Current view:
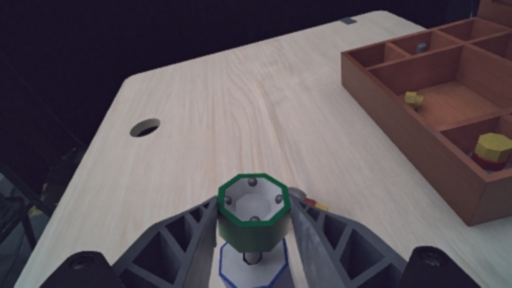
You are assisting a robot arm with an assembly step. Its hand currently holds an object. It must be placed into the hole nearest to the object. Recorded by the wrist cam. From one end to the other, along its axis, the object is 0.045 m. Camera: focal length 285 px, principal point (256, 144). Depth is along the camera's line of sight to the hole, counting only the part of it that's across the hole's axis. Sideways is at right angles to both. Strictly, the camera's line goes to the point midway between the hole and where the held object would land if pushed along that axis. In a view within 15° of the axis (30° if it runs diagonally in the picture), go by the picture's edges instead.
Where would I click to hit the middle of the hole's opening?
(252, 255)

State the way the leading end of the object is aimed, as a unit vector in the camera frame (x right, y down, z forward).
[-0.02, 0.81, 0.58]

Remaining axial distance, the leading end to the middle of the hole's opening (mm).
1.3 mm

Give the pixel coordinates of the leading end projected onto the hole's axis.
(252, 254)

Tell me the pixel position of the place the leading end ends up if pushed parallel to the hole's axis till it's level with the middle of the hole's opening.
(252, 260)

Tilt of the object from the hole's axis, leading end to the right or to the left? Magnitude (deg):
13° left

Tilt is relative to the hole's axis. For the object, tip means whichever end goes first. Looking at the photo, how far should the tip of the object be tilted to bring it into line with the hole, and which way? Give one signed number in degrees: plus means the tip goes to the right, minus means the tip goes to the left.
13°

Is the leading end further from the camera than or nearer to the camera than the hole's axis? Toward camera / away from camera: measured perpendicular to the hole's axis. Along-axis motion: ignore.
nearer

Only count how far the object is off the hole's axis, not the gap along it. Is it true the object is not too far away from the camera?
Yes
